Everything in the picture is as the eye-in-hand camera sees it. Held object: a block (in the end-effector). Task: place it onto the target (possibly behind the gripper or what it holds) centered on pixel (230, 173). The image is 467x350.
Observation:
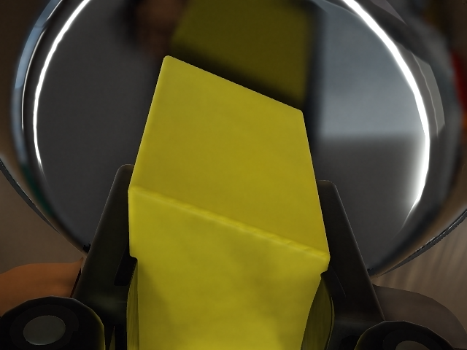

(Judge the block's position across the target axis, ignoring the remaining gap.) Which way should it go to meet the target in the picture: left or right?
Right

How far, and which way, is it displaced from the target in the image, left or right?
1 mm left

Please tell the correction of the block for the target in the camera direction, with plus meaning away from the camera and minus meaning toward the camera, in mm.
+4 mm

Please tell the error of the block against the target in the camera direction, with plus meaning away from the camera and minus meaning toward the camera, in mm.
-4 mm

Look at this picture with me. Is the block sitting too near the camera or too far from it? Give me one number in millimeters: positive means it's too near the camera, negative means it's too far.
+4 mm

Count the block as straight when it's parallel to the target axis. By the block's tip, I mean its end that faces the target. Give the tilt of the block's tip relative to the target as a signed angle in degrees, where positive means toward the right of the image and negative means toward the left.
-4°

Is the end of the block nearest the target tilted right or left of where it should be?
left

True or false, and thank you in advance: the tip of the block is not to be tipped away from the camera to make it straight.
True

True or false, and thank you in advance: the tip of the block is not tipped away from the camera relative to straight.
False

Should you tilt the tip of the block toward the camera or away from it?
toward
